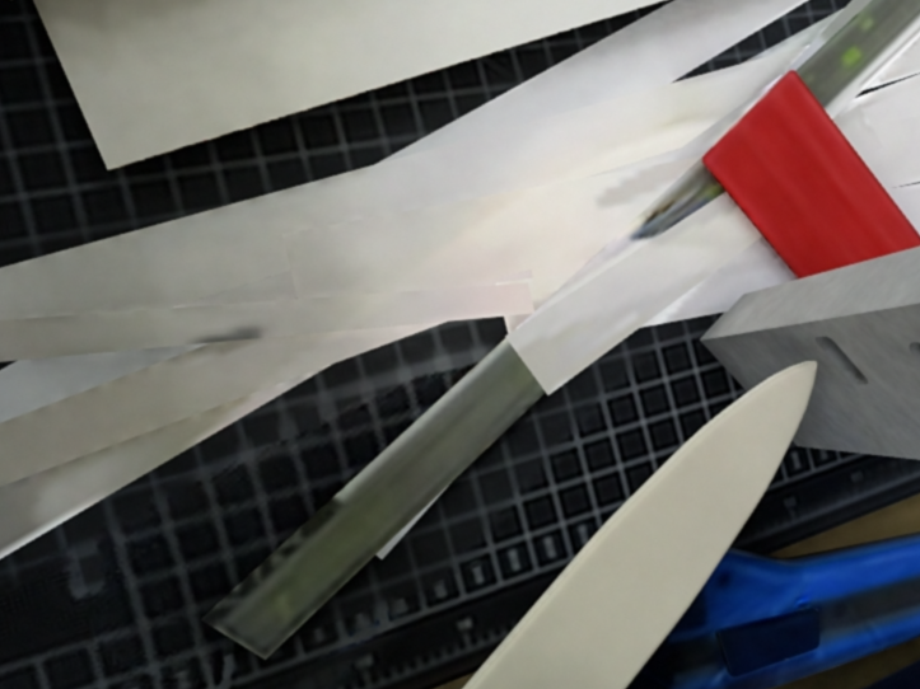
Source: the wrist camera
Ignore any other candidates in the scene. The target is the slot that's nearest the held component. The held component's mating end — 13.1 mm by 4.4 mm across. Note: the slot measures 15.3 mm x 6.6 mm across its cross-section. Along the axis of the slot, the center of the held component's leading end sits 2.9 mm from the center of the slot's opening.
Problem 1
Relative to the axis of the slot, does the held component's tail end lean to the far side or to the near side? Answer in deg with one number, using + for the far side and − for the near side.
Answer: -1
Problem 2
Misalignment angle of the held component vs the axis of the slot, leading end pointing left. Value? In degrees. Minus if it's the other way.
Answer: 1
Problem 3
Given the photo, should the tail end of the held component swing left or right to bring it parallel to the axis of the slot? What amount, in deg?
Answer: left, 1°
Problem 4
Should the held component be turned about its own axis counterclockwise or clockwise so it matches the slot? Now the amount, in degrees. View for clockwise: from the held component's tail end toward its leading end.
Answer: clockwise, 2°
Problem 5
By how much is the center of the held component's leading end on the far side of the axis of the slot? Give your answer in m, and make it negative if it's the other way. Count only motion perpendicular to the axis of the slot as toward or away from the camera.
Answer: 0.0035
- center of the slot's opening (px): [841, 360]
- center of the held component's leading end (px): [813, 361]
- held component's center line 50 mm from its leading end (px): [676, 527]
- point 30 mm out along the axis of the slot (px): [760, 458]
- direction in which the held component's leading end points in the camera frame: [0.65, -0.69, 0.31]
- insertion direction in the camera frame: [0.66, -0.69, 0.29]
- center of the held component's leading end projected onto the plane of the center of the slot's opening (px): [821, 352]
